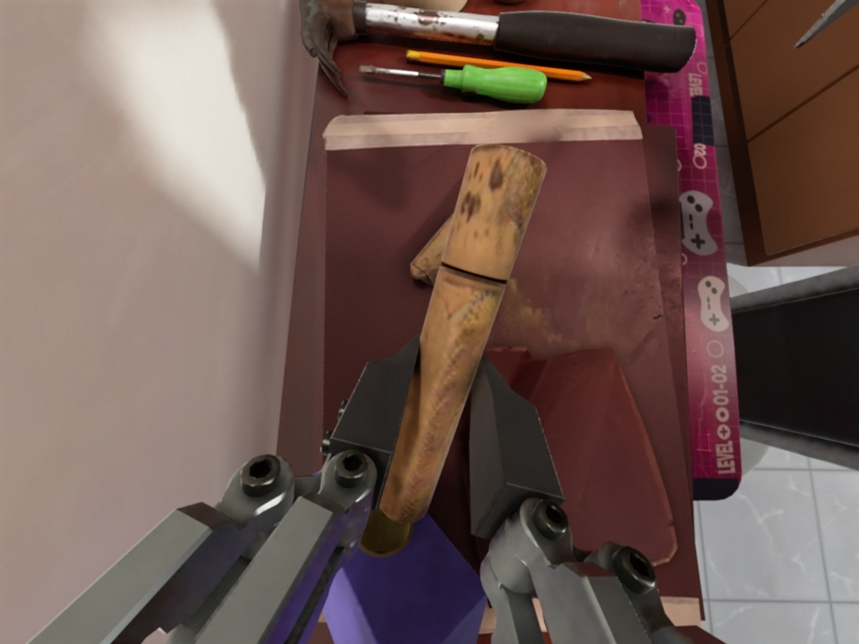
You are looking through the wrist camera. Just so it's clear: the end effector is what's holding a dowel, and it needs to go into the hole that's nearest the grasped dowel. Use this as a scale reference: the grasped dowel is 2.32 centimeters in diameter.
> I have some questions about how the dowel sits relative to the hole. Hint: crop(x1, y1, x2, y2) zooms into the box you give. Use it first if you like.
crop(280, 280, 560, 560)
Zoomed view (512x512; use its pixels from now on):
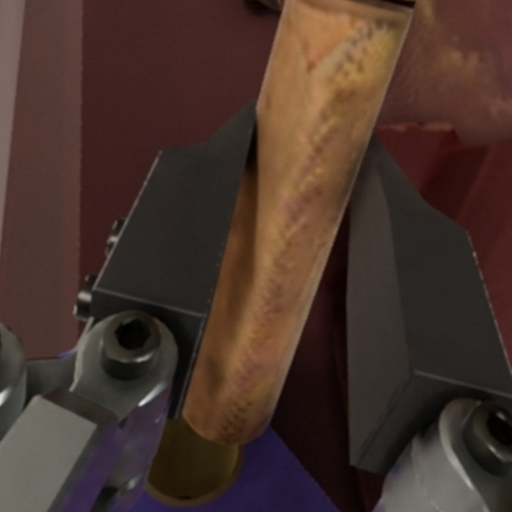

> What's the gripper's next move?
Tilt the dowel's tail end 8 degrees to the left, pivoting on its leading end. Shift the dowel 8.0 mm to the left and 1.4 mm further from the camera. Then push it straight in.

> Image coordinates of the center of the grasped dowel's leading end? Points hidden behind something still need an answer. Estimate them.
(226, 400)

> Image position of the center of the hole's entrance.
(189, 447)

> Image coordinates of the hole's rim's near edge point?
(182, 499)

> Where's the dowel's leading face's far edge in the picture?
(228, 360)

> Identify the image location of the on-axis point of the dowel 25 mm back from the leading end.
(250, 320)

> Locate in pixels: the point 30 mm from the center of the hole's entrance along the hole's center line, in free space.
(197, 354)

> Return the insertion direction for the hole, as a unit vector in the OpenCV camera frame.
[-0.11, 0.95, 0.29]

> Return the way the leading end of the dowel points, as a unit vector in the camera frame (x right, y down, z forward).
[-0.26, 0.92, 0.30]

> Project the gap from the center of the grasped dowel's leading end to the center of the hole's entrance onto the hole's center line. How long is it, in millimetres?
18.0 mm

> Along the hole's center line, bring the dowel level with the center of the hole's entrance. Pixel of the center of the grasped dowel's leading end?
(220, 454)

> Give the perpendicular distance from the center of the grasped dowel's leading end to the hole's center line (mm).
8.1
